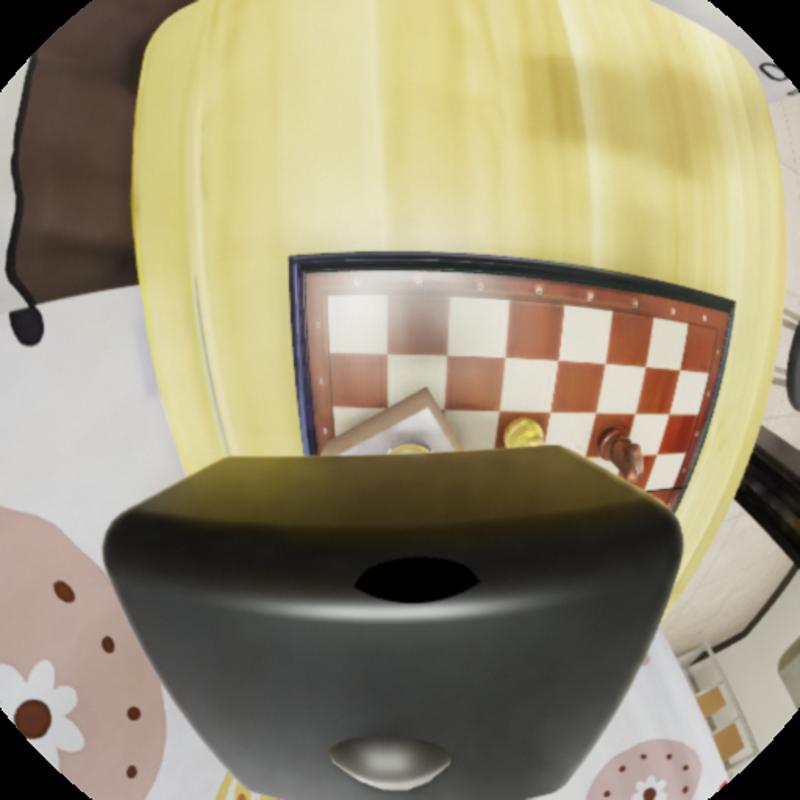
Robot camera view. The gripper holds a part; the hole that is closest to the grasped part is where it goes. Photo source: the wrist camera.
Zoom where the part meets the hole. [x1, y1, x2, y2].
[330, 340, 490, 500]
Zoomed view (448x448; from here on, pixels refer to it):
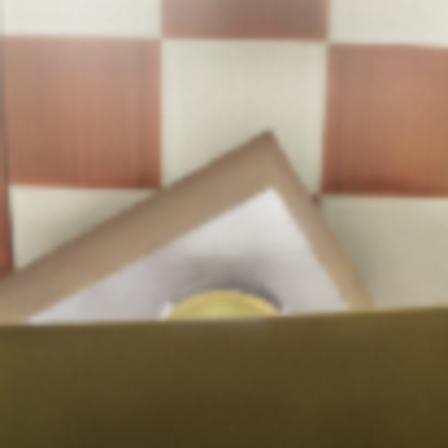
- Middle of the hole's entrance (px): (225, 335)
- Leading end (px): (224, 339)
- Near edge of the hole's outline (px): (227, 275)
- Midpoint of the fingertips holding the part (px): (218, 432)
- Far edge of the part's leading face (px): (221, 386)
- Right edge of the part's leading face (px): (290, 341)
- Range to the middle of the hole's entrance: 19.4 cm
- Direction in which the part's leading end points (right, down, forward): [0.04, -0.54, 0.84]
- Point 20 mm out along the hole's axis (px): (222, 392)
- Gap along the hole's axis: 12 mm
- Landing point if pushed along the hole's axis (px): (225, 309)
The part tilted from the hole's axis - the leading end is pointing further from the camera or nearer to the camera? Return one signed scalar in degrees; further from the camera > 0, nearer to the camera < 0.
-12
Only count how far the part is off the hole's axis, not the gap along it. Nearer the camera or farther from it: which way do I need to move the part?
Farther from it.
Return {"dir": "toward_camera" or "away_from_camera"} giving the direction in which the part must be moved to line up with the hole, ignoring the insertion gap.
{"dir": "away_from_camera"}
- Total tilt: 12°
